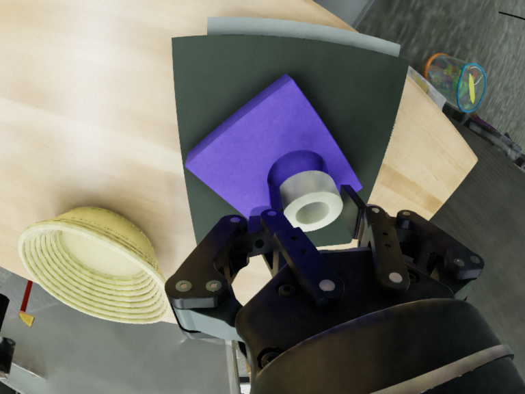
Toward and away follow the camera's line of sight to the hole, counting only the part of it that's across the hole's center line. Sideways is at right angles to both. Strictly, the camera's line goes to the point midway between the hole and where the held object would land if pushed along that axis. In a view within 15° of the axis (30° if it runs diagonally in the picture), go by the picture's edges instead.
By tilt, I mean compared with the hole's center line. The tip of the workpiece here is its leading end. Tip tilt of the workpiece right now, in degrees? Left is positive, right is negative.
-4°

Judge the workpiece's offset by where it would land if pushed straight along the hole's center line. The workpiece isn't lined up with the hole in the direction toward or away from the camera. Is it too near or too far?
Too far

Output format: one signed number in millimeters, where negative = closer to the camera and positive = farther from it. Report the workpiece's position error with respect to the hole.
8.2

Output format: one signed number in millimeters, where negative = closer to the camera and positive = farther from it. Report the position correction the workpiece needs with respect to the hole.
-8.2

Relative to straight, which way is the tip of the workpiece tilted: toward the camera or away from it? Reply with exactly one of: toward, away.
toward

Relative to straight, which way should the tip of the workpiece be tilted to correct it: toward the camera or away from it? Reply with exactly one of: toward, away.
away
